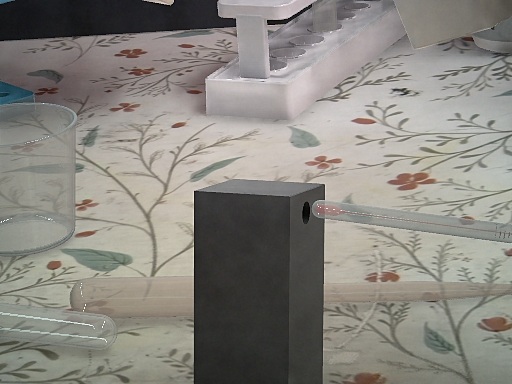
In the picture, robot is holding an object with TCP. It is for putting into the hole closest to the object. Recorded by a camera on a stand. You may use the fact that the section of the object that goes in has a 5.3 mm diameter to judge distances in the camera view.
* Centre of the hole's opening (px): (306, 212)
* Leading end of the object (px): (312, 207)
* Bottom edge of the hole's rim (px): (305, 224)
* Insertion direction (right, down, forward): [-0.93, -0.05, 0.36]
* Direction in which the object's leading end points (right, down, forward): [-0.94, -0.12, 0.32]
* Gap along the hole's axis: 3 mm
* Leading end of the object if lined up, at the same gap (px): (317, 213)
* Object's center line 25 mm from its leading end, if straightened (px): (394, 212)
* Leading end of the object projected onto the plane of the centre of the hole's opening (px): (301, 207)
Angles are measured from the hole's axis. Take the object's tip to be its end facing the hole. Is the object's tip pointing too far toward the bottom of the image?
No
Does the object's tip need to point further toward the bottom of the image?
Yes
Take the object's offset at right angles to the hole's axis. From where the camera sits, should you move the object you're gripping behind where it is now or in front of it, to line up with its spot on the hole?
Behind
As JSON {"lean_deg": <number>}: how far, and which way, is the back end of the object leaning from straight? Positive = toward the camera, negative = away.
{"lean_deg": -2.1}
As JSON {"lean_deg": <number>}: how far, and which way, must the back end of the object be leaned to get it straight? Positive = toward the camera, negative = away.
{"lean_deg": 2.1}
